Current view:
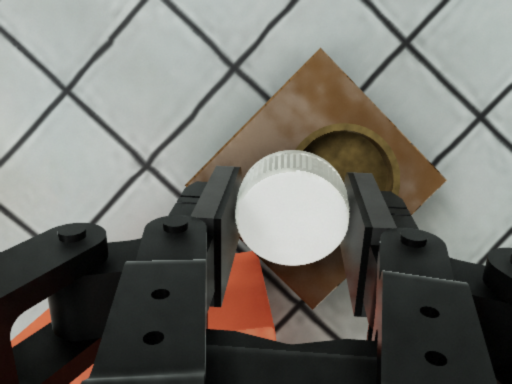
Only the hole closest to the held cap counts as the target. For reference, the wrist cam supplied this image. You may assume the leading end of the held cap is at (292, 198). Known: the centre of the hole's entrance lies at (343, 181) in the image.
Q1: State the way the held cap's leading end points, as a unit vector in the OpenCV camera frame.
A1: [0.07, -0.46, 0.88]

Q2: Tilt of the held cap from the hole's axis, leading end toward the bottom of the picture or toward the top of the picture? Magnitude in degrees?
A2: up, 21 deg

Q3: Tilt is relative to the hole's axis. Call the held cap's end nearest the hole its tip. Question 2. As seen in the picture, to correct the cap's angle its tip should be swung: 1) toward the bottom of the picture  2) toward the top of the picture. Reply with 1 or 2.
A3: 1

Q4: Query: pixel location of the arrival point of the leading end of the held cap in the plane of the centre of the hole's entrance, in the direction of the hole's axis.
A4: (288, 192)

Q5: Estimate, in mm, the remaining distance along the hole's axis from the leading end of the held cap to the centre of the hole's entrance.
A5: Can't tell exactly from nearly end-on: roughly 8 to 24 mm. A side view would settle it.

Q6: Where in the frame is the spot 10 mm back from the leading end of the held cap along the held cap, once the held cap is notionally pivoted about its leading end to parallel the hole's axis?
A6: (296, 203)

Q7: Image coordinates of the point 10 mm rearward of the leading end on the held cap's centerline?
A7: (292, 216)

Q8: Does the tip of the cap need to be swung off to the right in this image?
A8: No.

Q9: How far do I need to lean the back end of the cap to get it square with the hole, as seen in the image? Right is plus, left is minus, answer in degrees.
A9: 5°

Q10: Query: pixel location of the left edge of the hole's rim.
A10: (292, 181)

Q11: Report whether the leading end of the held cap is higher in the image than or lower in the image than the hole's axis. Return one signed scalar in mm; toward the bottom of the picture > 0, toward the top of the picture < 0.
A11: 3.4

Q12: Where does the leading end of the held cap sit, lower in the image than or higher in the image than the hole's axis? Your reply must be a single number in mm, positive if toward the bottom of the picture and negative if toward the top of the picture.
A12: 3.4

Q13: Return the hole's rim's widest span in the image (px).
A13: 102 px

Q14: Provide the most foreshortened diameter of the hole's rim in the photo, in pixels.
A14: 99 px
